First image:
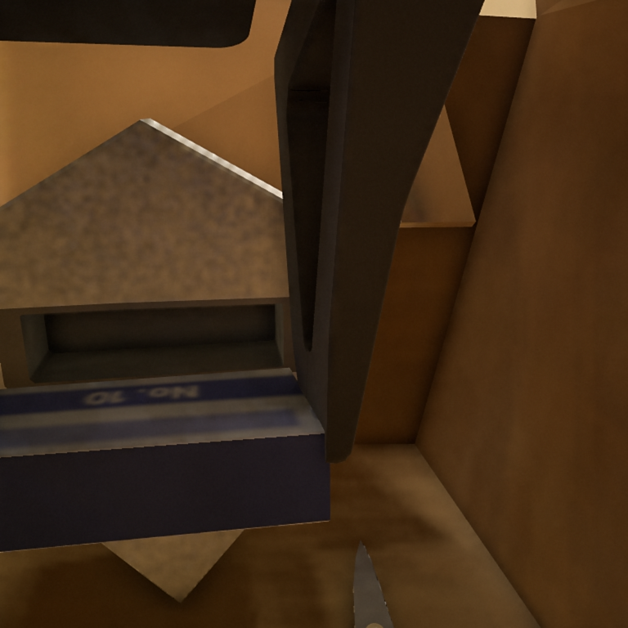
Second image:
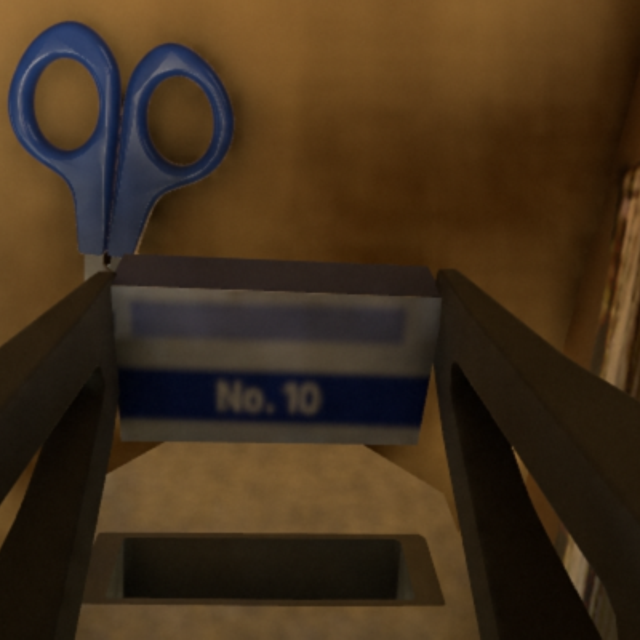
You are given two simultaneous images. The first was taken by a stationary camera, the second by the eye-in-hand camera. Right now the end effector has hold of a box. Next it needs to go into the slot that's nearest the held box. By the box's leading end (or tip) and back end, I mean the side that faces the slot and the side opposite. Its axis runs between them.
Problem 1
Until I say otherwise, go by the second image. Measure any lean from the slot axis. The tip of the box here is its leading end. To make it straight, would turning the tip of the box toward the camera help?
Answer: Yes

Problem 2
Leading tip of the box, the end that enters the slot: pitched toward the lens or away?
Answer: Away

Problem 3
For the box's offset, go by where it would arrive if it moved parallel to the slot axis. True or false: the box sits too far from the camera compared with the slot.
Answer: True

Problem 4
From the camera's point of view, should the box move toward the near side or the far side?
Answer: Toward the near side.

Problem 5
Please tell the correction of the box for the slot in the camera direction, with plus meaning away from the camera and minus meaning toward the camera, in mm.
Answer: -3 mm
